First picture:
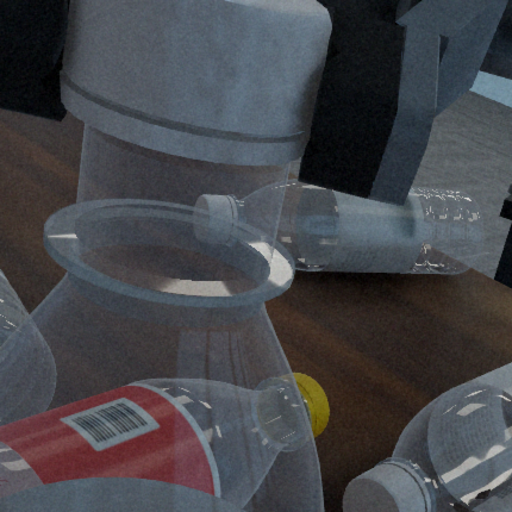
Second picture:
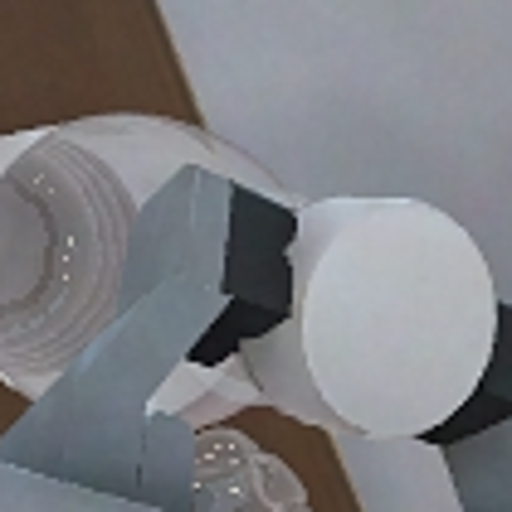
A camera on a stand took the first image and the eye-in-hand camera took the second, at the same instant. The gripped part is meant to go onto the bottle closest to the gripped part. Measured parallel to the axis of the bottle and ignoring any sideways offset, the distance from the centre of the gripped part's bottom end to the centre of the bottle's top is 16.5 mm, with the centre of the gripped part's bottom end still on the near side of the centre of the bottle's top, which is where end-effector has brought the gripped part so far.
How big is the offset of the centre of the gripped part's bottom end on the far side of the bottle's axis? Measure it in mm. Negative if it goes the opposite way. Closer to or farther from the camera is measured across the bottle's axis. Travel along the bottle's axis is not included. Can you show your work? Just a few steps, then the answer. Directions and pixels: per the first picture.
The first picture: leading end at [188, 121], bottle at [176, 240]
The second picture: leading end at [329, 311], bottle at [269, 298]
Let g be the gap along the axis, d the offset away from the first picture's camera, and s the offset to the right in the first picture
s ≈ -0.7 mm
In the first picture it looks 15.5 mm out along the axis: 0.93 g + 0.37 d = 15.5
In the second picture it looks 0.4 mm across the axis (down is positive): 1.0 d - 0.1 s = 0.4
Solving: g = 16.5 mm, d = 0.3 mm
Answer: 0.3
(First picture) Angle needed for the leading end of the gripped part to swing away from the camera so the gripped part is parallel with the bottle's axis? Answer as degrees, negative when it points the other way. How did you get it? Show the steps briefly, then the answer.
If it were straight, the gripped part would be seen about 75° from end-on
It's seen about 75° from end-on
Its rear end leans 75 - 75 = 0°
Answer: 0
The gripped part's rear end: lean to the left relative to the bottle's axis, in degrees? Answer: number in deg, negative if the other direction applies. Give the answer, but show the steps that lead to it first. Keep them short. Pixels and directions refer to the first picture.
Leading end at [188, 121]
10 mm back along its center line: [201, 44]
If it were straight, that would be at [200, 44]
The difference has a component of 0.7 px to the right
At about 8.4 px/mm, that's 0.7 / 8.4 = 0.1 mm
Its rear end leans asin(0.1 / 10) = 1° that way, so its leading end points to the left
Answer: -1
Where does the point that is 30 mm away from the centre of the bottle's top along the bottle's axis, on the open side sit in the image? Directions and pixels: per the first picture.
[210, 18]
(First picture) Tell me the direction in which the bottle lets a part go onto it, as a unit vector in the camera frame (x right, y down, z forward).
[-0.27, 0.87, 0.41]
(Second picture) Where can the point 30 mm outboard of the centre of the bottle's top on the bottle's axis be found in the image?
[380, 316]
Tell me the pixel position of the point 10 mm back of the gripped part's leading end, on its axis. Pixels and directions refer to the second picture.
[369, 316]
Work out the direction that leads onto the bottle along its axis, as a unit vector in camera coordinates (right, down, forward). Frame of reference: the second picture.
[-0.55, 0.01, 0.83]
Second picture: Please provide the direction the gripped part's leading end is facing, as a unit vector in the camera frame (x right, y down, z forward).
[-0.55, 0.03, 0.84]
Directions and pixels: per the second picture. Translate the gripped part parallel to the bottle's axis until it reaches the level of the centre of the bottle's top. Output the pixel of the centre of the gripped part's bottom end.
[272, 301]
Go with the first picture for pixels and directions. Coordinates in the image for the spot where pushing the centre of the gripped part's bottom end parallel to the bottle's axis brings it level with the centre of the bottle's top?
[171, 238]
